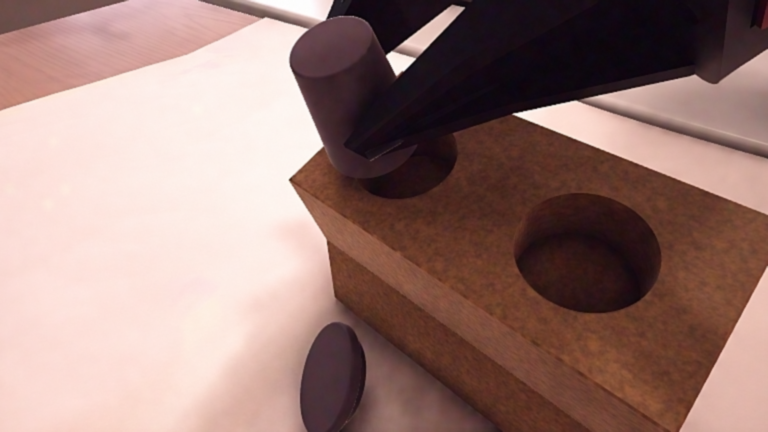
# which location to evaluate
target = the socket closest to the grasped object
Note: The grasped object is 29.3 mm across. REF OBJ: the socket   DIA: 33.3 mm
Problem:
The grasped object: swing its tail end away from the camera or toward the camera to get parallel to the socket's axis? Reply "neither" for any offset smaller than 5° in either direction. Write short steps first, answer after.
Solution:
If it were straight, the grasped object would be seen about 45° from end-on
It's seen about 44° from end-on
Its tail end leans 45 - 44 = 1° toward the camera, so its leading end points away from the camera
Final answer: neither

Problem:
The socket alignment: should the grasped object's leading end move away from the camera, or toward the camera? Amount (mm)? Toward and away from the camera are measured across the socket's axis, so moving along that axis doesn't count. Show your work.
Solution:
Leading end at (373, 138), socket at (403, 155)
Gap along the axis ≈ 7.7 mm
Pushed straight in, it lands at (378, 154)
Its miss has a component of 8.0 px away from the camera
Scale that way ≈ 2.37 px/mm
Offset = 8.0 / 2.37 = 3.4 mm
Final answer: Toward, 3.4 mm

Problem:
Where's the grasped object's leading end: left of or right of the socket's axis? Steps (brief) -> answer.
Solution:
Leading end at (373, 138), socket at (403, 155)
Gap along the axis ≈ 7.7 mm
Pushed straight in, it lands at (378, 154)
Its miss has a component of 23.6 px left
Scale that way ≈ 3.2 px/mm
Offset = 23.6 / 3.2 = 7.4 mm
Final answer: Left

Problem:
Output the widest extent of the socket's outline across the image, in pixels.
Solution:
108 px

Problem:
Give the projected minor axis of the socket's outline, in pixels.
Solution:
80 px

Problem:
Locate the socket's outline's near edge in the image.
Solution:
(417, 195)

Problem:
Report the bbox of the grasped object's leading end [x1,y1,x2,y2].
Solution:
[327, 101, 420, 178]

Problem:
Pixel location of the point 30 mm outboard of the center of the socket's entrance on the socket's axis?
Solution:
(382, 78)

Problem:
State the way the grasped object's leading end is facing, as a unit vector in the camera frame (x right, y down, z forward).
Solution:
[0.28, 0.49, 0.82]

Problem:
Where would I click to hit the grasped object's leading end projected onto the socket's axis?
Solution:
(398, 138)

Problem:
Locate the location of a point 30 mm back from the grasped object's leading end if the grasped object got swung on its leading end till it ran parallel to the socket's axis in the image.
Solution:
(344, 55)
